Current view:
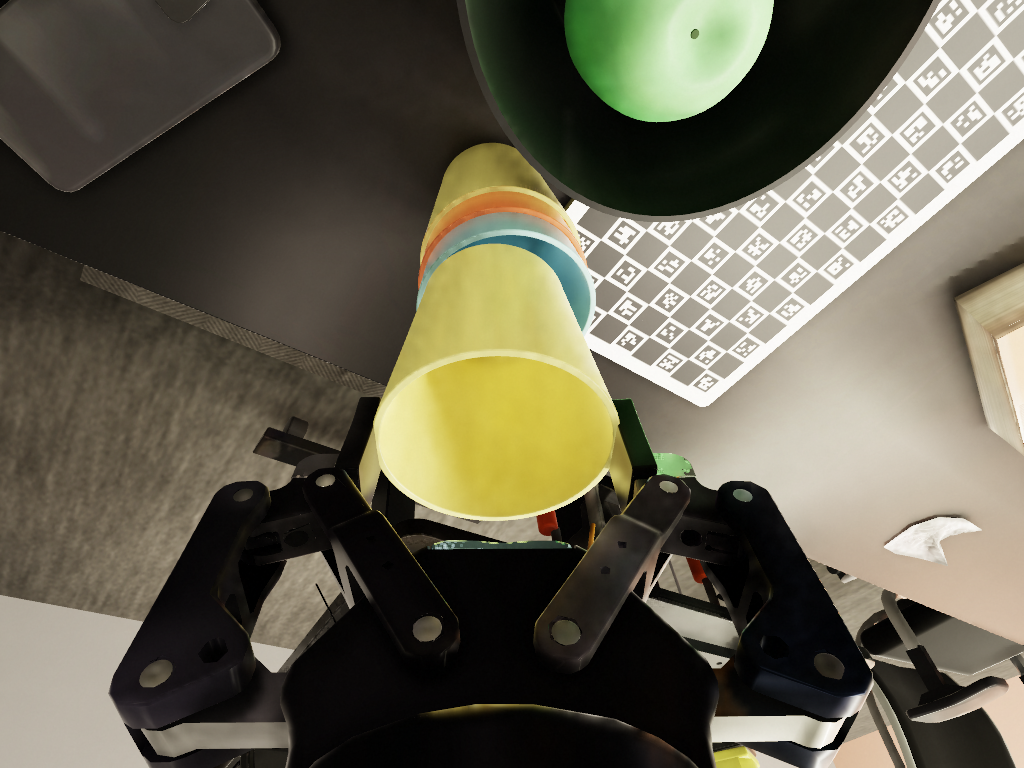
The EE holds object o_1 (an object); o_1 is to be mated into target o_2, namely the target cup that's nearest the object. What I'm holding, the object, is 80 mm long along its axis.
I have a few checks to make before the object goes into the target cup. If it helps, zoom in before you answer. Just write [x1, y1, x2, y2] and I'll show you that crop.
[290, 140, 680, 530]
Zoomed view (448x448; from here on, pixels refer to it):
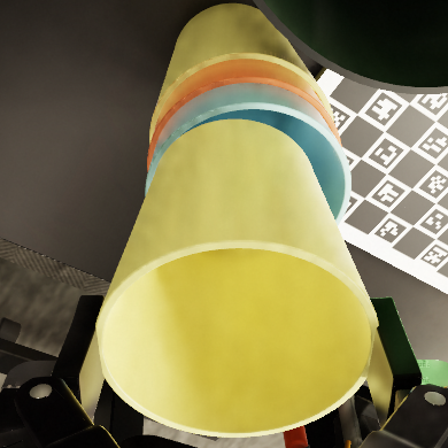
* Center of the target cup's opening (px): [249, 197]
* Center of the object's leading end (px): [234, 188]
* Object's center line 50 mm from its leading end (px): [236, 280]
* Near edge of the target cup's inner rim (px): [239, 109]
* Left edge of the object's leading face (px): [156, 196]
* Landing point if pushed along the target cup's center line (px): [233, 178]

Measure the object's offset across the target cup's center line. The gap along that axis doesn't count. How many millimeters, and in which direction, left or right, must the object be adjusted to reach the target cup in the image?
5.0 mm, right

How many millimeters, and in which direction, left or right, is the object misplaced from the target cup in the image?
5.0 mm, left

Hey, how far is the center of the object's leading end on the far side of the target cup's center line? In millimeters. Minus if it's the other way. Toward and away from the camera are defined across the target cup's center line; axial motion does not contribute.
-9.1

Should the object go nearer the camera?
No

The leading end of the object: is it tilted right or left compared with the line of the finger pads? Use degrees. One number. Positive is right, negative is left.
-1

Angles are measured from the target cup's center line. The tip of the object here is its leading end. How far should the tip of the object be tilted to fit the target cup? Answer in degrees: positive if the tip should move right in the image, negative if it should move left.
-3°

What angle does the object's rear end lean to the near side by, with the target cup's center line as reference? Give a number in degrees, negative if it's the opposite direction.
1

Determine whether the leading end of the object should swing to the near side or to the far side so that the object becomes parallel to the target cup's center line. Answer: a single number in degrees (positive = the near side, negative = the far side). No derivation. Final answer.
1
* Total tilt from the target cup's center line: 3°
